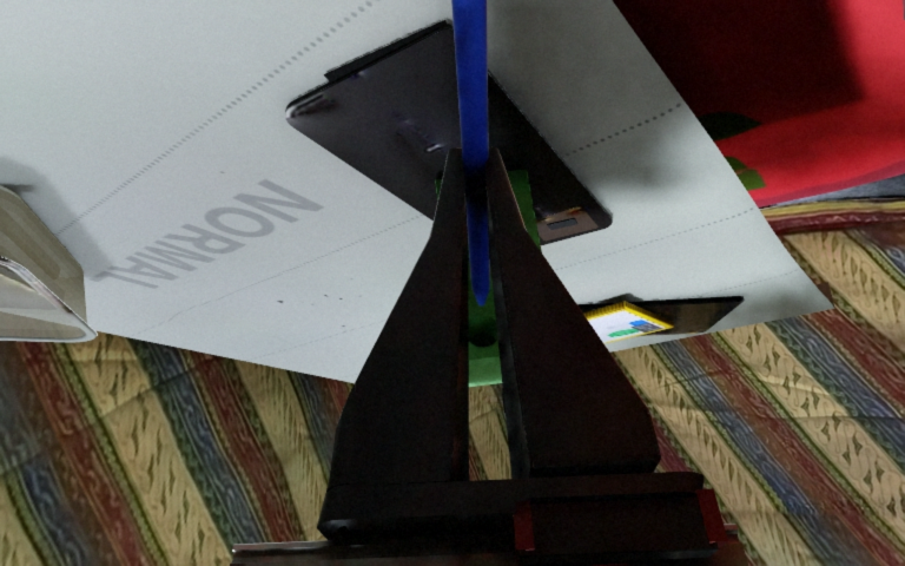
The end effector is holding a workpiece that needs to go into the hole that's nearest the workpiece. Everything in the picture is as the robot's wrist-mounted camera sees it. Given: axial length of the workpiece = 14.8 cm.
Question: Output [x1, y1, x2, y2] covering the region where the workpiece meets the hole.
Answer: [430, 250, 560, 380]
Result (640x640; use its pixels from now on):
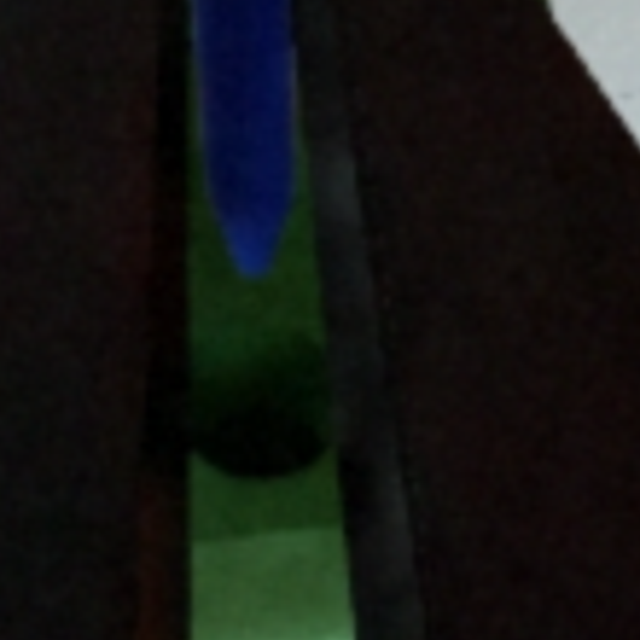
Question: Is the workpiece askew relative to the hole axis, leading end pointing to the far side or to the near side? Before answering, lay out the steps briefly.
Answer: If it were straight, the workpiece would be seen about 19° from end-on
It's seen about 27° from end-on
Its tail end leans 27 - 19 = 8° to the far side, so its leading end points to the near side
Answer: Near side
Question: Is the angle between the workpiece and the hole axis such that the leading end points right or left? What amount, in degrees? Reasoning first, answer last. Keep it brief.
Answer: Leading end at [254, 269]
30 mm back along its center line: [245, 44]
If it were straight, that would be at [255, 104]
The difference has a component of 10.9 px left
At about 16.54 px/mm, that's 10.9 / 16.54 = 0.7 mm
Its tail end leans asin(0.7 / 30) = 1° that way, so its leading end points right
Answer: 1° right
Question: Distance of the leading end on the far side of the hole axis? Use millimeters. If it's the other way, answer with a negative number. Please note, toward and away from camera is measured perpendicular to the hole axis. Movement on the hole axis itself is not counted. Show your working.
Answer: Leading end at [254, 269], hole at [259, 400]
Gap along the axis ≈ 3.6 mm
Pushed straight in, it lands at [254, 286]
Its miss has a component of 114.1 px to the far side
Scale that way ≈ 13.56 px/mm
Offset = 114.1 / 13.56 = 8.4 mm
Answer: 8.4
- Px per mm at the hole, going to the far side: 13.8
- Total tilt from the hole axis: 8°
